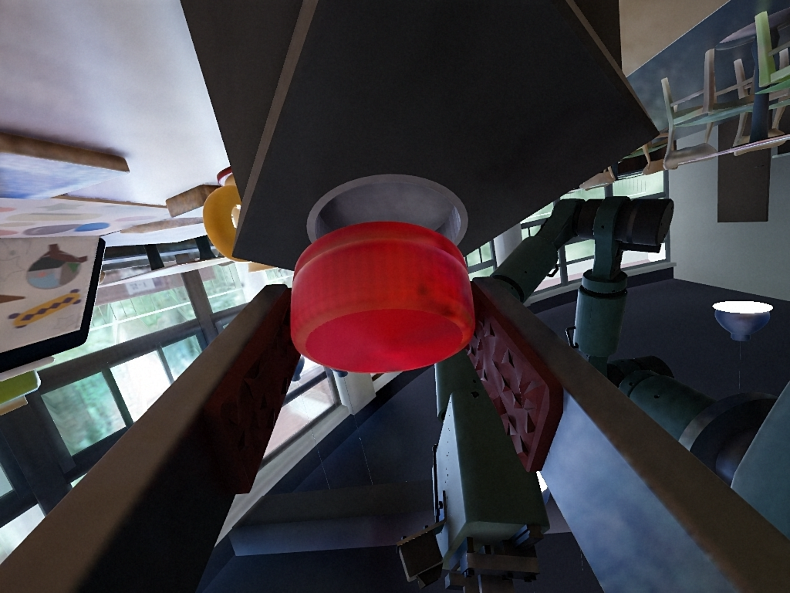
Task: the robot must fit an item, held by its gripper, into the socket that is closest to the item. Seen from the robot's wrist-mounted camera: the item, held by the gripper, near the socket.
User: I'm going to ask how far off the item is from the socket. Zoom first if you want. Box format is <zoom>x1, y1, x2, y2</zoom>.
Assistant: <zoom>160, 80, 610, 530</zoom>
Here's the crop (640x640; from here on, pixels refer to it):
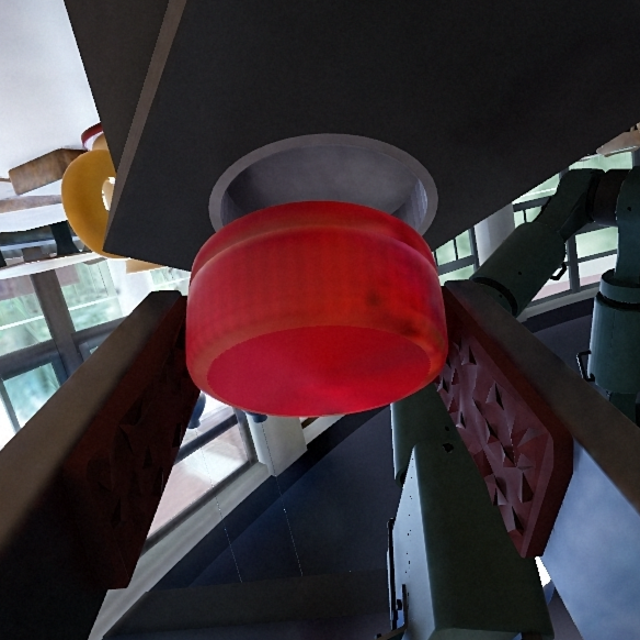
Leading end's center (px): [315, 287]
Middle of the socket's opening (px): [324, 220]
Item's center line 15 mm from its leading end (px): [319, 367]
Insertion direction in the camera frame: [-0.06, -0.91, 0.40]
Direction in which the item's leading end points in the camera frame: [-0.07, -0.84, 0.53]
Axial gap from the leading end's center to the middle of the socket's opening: 19.6 mm
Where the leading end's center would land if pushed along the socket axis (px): [311, 195]
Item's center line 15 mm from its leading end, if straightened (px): [319, 371]
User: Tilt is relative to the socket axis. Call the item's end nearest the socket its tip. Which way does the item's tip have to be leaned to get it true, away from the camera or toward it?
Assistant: Toward
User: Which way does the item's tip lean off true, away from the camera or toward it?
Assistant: Away
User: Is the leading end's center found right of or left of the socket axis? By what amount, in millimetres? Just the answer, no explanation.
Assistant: Left, 2.5 mm
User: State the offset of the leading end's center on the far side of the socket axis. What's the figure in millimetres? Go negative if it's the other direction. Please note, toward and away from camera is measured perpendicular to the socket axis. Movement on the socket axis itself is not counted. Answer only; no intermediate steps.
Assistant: -8.3
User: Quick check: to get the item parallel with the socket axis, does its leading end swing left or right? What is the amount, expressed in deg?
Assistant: 0 deg
